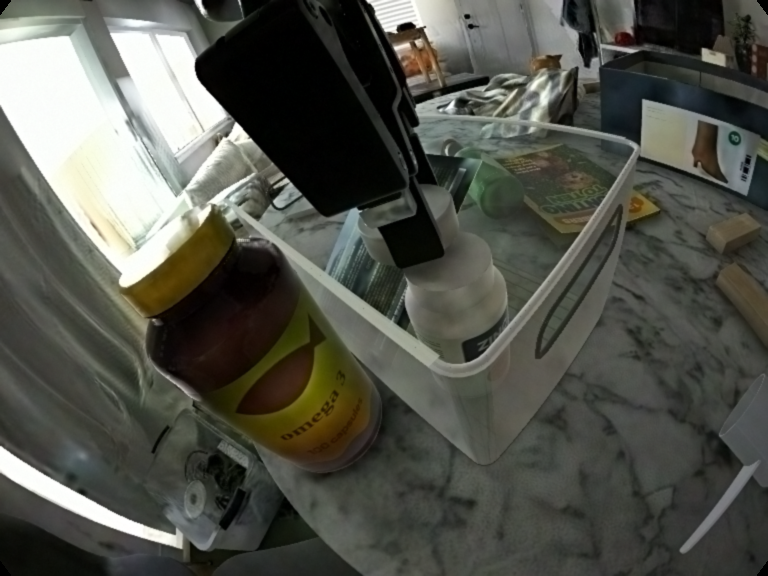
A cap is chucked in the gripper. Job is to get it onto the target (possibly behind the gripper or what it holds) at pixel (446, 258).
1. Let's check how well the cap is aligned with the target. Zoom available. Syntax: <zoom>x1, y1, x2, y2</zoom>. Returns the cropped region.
<zoom>290, 140, 510, 360</zoom>
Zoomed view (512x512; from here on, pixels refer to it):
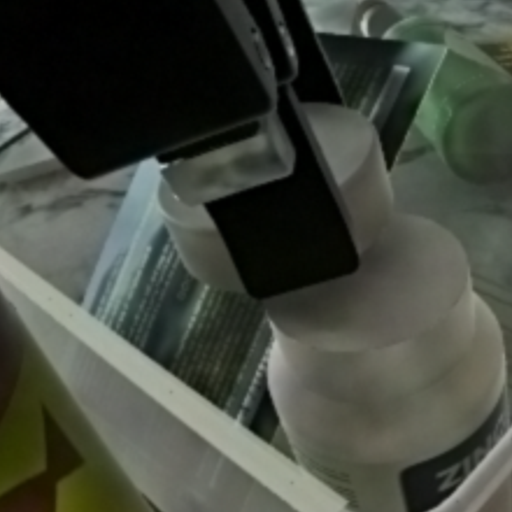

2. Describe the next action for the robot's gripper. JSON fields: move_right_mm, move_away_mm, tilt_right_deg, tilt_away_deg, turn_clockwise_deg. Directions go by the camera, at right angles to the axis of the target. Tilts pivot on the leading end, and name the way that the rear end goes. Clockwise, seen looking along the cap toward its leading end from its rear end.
{"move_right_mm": 12.2, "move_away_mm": -20.0, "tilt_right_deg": 1, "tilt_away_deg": -1, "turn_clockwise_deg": 0}

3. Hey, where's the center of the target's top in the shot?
[364, 274]

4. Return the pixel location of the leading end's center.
[284, 218]

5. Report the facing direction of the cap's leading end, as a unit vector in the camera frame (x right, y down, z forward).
[0.33, 0.70, 0.64]

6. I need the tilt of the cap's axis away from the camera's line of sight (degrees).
57 deg

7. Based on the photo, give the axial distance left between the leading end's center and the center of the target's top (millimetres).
4.3 mm

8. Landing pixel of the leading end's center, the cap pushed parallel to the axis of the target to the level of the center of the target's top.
[289, 234]
